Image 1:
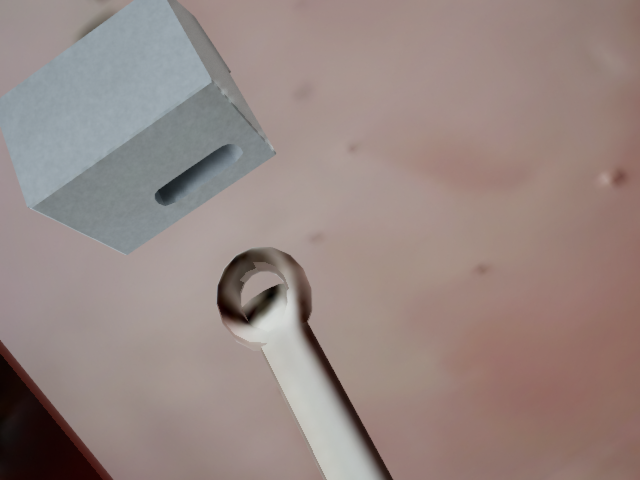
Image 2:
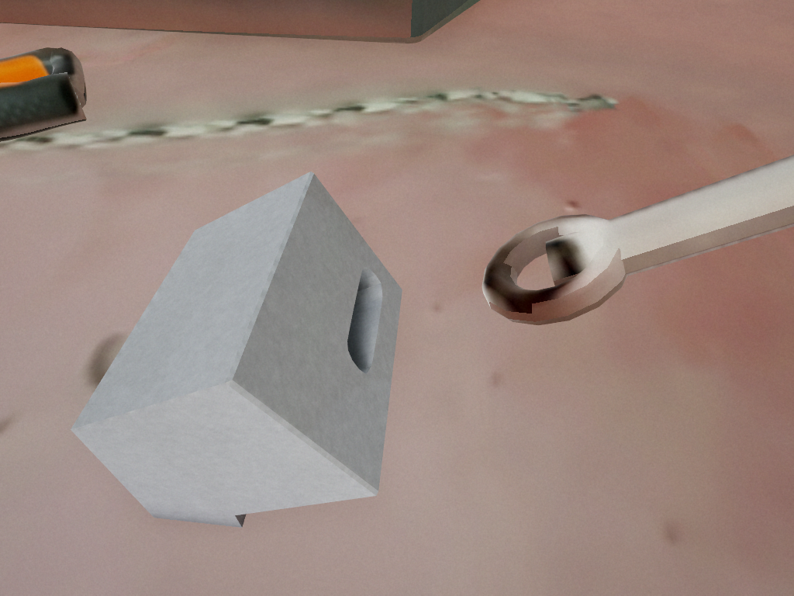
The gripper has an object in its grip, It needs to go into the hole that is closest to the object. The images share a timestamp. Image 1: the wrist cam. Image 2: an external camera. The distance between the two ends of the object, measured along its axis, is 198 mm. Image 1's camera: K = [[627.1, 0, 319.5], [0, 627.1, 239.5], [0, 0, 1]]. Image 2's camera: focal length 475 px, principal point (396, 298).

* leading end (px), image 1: (239, 253)
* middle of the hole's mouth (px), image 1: (198, 175)
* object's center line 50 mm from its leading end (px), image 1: (323, 416)
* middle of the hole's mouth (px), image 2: (366, 316)
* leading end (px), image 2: (482, 289)
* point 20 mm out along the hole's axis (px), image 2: (443, 290)
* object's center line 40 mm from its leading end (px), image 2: (691, 223)
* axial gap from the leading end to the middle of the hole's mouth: 27.7 mm
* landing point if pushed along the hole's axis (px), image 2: (372, 324)
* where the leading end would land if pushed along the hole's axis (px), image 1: (202, 179)
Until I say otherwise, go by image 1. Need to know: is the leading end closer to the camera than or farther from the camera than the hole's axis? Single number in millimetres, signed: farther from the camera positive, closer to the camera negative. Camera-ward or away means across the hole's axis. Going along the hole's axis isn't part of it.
+2.8
